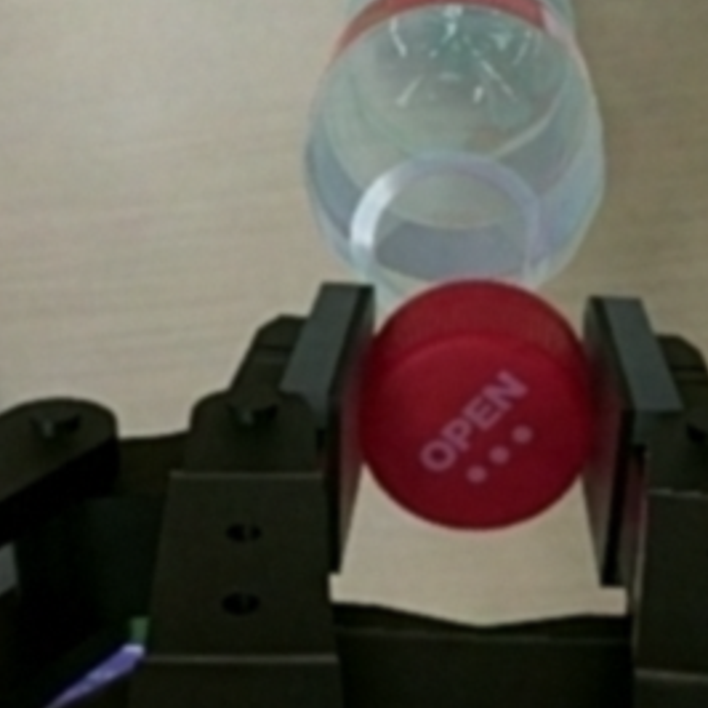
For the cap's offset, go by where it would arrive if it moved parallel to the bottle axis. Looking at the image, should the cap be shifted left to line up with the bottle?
Yes

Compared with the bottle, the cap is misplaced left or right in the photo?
Right

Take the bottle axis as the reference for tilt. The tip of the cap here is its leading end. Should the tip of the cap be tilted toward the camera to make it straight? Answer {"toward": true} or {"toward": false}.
{"toward": true}

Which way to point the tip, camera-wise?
Toward the camera.
